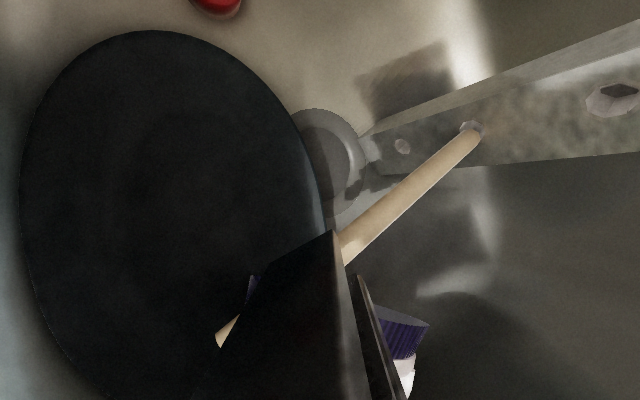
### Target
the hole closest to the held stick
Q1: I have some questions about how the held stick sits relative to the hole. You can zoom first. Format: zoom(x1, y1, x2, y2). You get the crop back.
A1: zoom(420, 90, 520, 190)
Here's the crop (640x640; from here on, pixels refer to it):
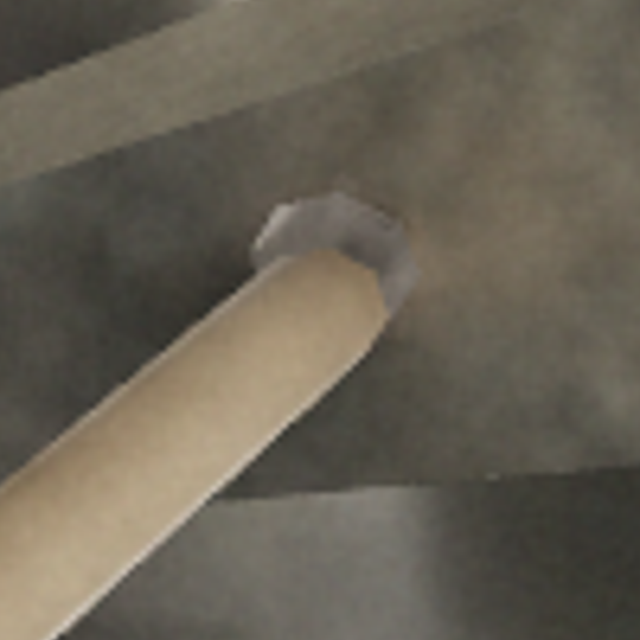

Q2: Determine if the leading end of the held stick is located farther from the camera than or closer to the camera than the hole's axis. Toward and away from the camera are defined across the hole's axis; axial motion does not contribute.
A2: farther

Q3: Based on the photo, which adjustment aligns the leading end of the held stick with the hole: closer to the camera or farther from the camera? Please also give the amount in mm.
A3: closer, 2.7 mm

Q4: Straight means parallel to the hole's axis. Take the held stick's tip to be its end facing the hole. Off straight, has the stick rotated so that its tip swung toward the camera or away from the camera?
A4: Away from the camera

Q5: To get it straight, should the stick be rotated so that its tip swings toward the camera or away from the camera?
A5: Toward the camera
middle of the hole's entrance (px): (332, 265)
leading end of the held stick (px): (318, 308)
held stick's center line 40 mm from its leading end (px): (58, 533)
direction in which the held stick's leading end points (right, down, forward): [0.74, -0.53, 0.42]
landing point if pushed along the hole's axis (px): (329, 297)
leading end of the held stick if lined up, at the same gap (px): (321, 276)
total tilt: 6.9 degrees
